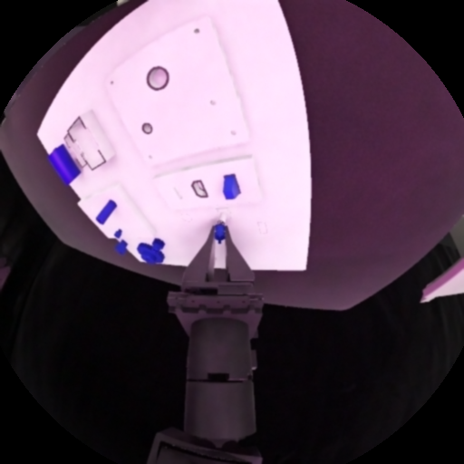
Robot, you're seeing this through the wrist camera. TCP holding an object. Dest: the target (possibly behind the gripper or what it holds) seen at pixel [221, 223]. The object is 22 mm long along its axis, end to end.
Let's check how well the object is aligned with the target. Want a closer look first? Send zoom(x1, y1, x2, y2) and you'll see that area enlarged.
zoom(160, 170, 260, 270)
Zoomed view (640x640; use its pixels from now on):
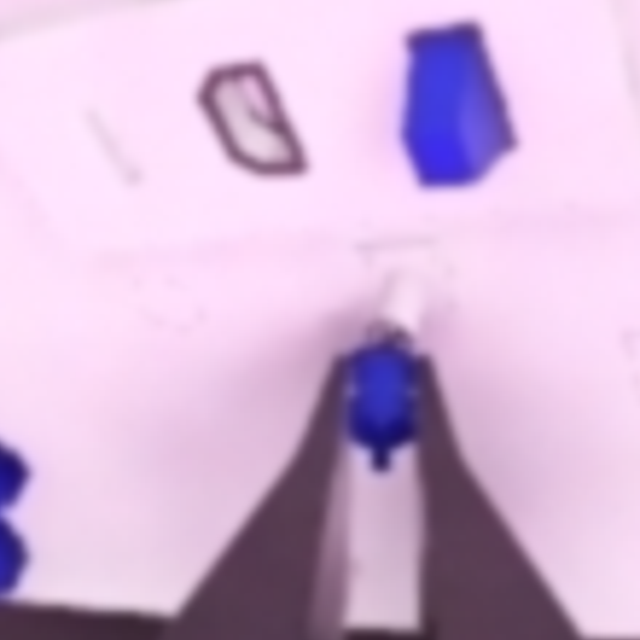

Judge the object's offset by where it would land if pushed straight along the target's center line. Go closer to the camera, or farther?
Closer.

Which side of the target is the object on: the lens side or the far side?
the far side

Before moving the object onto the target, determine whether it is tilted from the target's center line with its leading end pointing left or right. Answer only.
Left

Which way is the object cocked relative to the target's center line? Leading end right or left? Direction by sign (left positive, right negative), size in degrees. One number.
13
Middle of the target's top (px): [389, 339]
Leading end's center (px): [383, 364]
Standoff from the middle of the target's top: 3 mm
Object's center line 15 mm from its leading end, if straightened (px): [362, 429]
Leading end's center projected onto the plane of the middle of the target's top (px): [386, 353]
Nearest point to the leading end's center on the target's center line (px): [385, 350]
